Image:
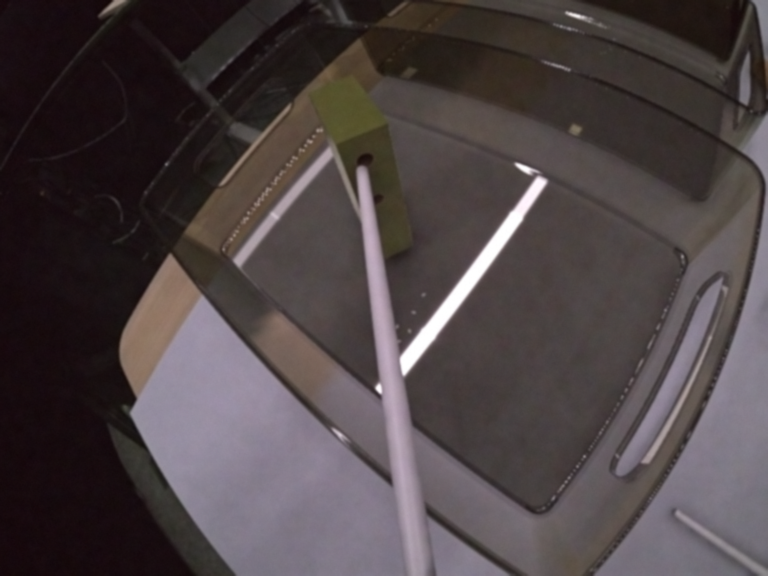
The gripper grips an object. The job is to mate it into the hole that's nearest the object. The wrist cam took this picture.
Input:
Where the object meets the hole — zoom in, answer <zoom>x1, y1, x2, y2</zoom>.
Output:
<zoom>330, 140, 430, 240</zoom>
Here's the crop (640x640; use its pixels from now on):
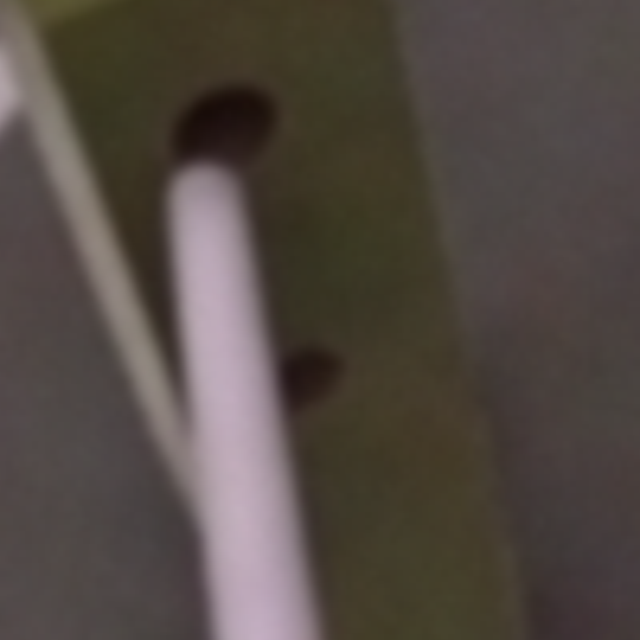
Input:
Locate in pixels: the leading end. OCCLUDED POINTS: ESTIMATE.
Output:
[203, 185]
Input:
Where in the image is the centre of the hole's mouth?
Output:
[224, 130]
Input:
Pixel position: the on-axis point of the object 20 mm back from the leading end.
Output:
[236, 422]
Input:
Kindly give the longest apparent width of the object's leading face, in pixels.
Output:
75 px
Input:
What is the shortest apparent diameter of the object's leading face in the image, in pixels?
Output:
58 px
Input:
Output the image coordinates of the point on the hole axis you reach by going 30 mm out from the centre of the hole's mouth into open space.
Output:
[438, 507]
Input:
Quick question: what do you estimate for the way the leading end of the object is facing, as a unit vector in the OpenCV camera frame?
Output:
[-0.13, -0.83, 0.55]
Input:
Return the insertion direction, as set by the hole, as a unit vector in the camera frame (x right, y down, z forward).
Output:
[-0.38, -0.82, 0.43]
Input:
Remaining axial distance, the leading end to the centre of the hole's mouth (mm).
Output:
1.5 mm
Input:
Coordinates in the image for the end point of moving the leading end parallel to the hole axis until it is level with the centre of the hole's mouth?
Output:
[194, 169]
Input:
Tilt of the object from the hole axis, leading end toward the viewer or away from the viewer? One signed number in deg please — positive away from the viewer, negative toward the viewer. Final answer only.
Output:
10.2
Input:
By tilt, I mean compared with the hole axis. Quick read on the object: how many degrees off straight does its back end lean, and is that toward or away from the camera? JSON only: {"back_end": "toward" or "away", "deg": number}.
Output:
{"back_end": "toward", "deg": 10.2}
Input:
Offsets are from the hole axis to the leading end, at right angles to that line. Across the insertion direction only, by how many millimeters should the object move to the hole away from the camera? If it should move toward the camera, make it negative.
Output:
-1.6 mm
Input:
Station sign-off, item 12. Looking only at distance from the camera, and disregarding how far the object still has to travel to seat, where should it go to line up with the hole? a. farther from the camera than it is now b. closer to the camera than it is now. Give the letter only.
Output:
b
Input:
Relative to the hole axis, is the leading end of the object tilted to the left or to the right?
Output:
right
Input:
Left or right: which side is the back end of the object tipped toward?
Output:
Left
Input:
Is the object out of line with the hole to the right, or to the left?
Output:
left
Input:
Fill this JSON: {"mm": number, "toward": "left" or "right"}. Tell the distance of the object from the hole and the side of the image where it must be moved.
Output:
{"mm": 2.6, "toward": "right"}
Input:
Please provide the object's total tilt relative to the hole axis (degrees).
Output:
16.0°
